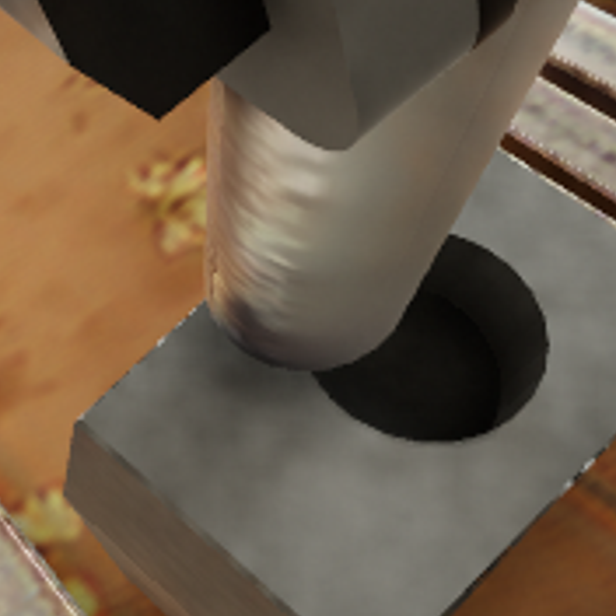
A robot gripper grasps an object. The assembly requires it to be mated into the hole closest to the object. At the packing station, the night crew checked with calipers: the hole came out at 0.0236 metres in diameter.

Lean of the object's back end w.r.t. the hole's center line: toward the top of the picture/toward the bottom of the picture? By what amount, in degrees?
Down, 8.8°

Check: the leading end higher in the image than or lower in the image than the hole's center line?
Higher

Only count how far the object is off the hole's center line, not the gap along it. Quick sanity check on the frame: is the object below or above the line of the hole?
Above

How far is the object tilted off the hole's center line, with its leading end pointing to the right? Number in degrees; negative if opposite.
9.4

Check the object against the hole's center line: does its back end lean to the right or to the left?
Left

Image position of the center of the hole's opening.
[421, 332]

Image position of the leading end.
[305, 276]

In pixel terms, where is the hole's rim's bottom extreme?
[442, 443]

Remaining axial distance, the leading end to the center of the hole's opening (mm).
3.4 mm

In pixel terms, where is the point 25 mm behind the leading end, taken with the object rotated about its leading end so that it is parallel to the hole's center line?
[377, 140]

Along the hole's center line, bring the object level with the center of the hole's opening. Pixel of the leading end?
[298, 291]

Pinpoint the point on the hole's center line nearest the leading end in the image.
[433, 318]
